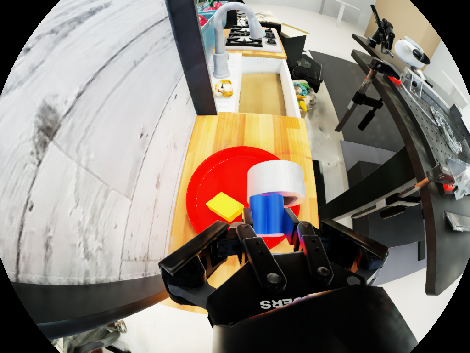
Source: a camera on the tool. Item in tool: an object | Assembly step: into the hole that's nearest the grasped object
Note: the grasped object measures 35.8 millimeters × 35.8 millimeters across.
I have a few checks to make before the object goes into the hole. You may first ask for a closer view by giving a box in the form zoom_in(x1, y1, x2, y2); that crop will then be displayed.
zoom_in(200, 140, 320, 260)
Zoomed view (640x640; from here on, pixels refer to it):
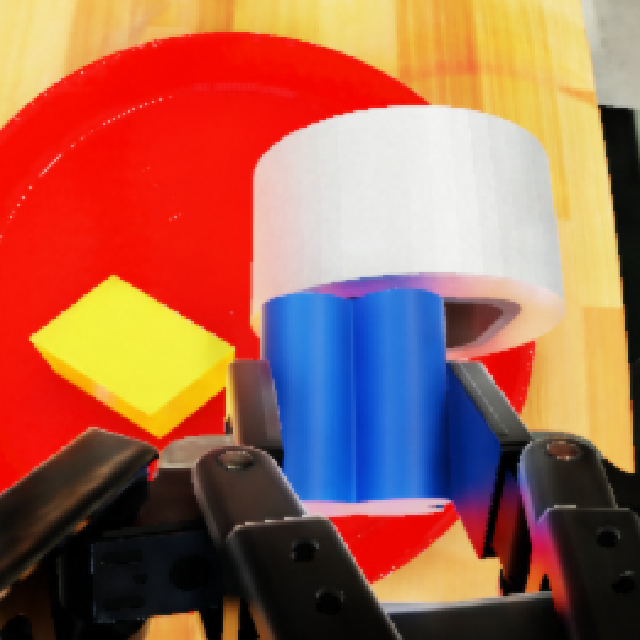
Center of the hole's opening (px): (408, 327)
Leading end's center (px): (353, 318)
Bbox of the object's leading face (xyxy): [255, 285, 446, 343]
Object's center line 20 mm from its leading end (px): (355, 414)
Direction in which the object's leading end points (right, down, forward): [0.04, -0.91, 0.42]
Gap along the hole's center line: 5 mm
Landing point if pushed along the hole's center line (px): (353, 295)
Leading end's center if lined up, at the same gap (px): (409, 347)
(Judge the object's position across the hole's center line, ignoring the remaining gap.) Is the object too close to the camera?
Yes.
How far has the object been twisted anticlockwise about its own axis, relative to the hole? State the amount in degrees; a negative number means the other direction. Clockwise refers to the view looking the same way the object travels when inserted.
11.2
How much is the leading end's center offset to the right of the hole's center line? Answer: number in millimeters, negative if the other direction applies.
-12
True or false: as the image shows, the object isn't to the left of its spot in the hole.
False
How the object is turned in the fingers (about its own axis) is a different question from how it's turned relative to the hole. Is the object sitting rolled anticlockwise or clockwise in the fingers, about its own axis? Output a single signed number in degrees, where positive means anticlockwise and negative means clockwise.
10.8
